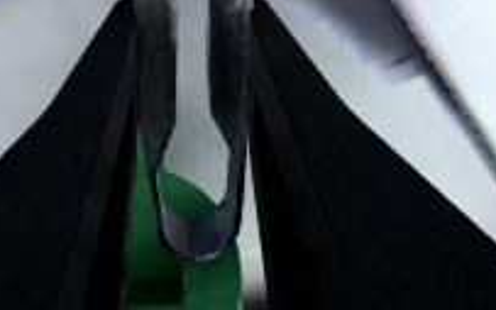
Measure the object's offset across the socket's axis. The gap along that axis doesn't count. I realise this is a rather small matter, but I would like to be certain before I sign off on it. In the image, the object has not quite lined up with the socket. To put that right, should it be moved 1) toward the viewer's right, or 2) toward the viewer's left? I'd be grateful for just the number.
2
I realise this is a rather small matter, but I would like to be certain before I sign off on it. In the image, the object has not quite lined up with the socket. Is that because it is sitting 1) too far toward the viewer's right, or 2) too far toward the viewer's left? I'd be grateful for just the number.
1
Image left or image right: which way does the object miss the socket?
Image right
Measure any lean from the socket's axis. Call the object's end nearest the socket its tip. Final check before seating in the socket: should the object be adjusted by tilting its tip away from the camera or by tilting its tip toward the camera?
It should be adjusted by tilting its tip 4° away from the camera.
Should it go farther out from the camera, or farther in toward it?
Farther out from the camera, 0.9 mm.
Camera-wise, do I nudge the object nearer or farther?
farther
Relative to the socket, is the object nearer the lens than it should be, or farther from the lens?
Nearer
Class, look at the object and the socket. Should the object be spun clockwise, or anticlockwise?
clockwise
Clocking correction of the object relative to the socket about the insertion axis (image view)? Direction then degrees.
CW 6 deg
